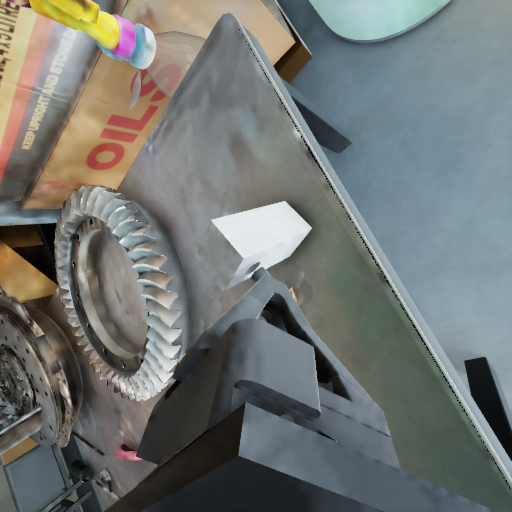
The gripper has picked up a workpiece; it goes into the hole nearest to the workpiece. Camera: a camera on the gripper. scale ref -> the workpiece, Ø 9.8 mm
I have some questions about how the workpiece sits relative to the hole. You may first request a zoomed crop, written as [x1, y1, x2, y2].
[180, 210, 280, 310]
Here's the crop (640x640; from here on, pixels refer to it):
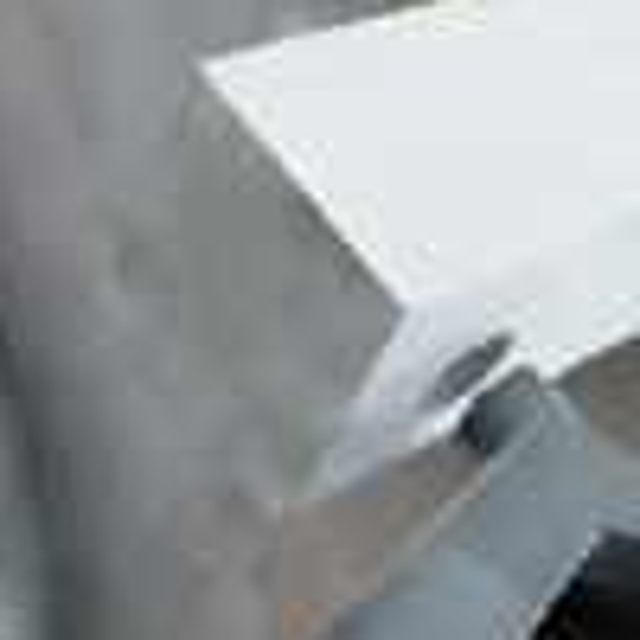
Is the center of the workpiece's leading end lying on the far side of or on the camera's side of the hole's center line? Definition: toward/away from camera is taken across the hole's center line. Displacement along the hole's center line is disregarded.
camera's side
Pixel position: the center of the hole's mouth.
(466,374)
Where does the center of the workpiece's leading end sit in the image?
(491,398)
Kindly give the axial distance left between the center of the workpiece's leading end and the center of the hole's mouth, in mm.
6.0 mm
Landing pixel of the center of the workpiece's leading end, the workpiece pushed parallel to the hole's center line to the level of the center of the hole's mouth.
(450,350)
